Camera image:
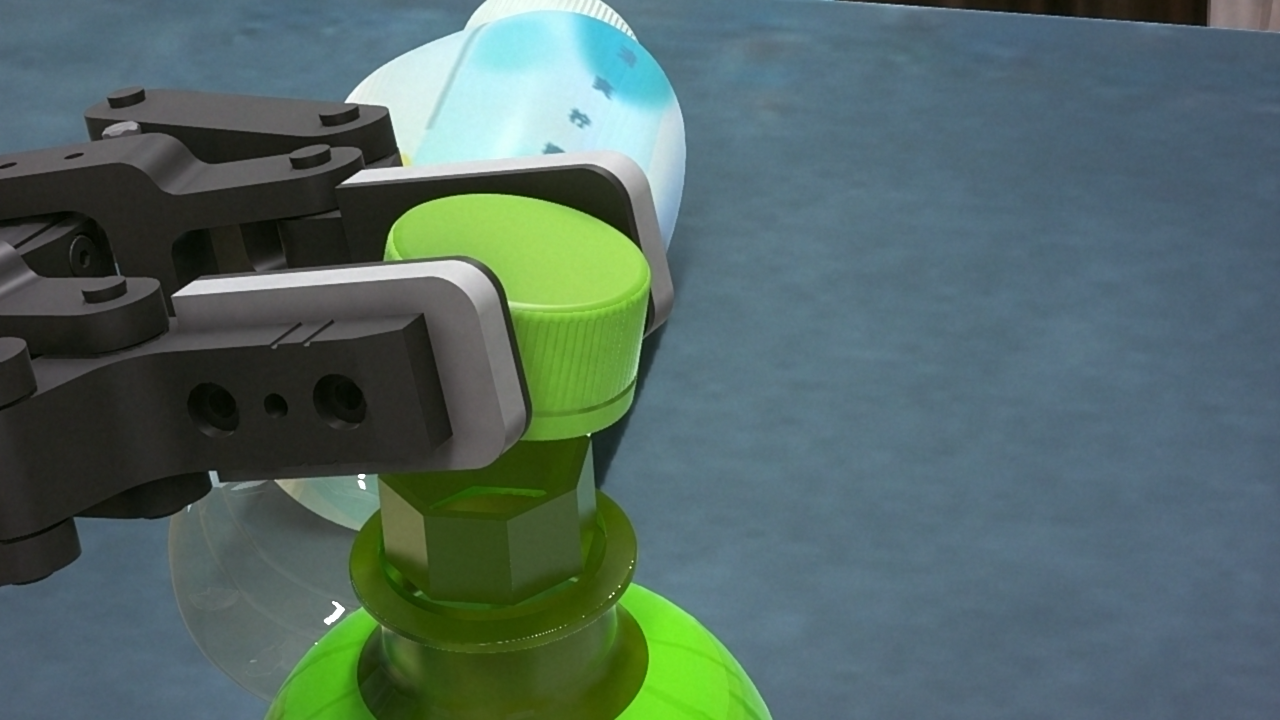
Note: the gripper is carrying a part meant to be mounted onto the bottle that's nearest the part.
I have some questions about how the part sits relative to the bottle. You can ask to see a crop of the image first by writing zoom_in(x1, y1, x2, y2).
zoom_in(270, 180, 710, 620)
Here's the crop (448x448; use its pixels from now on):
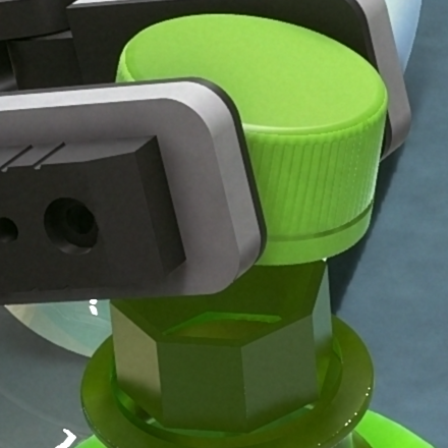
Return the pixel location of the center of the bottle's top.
[218, 282]
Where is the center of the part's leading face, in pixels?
[234, 198]
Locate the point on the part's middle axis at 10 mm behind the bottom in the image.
[247, 117]
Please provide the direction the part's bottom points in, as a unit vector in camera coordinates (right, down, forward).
[-0.16, 0.88, 0.45]
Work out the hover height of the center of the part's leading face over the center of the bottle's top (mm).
14.1 mm
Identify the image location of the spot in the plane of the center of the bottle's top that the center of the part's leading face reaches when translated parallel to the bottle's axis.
[242, 301]
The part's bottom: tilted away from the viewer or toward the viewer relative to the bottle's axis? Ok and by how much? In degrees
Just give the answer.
Toward, 7 degrees
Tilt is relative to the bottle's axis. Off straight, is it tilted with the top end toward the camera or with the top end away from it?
Top away
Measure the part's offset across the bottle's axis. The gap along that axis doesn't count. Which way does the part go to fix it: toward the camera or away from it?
Away from the camera, 3.9 mm.
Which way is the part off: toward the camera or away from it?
Toward the camera, 3.9 mm.
